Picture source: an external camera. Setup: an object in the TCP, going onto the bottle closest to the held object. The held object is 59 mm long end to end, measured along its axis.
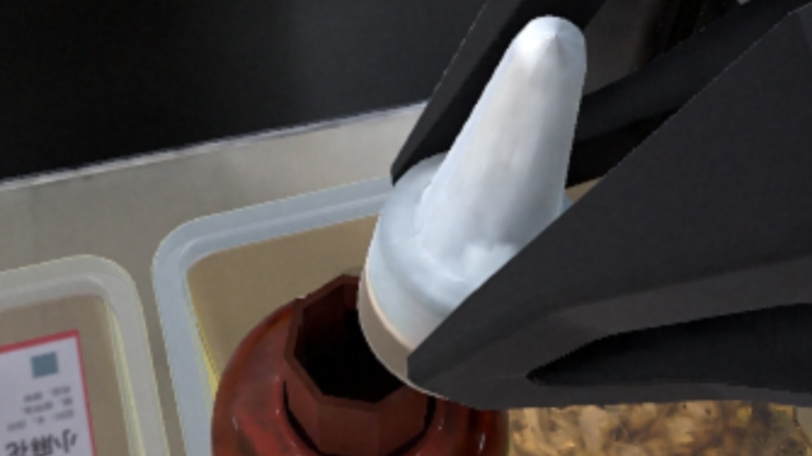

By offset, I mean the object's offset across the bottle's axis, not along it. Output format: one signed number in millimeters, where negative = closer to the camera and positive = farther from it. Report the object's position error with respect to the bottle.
3.7
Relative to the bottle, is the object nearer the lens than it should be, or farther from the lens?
Farther
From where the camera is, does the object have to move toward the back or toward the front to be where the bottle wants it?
front
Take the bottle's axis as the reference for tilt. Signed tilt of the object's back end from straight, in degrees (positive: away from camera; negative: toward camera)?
+2°
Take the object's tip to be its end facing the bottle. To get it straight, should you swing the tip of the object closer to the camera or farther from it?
farther
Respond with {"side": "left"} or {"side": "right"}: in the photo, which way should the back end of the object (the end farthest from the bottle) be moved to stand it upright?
{"side": "left"}
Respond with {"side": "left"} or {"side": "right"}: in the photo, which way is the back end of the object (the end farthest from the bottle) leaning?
{"side": "right"}
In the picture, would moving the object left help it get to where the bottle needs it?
Yes
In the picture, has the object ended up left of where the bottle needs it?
No
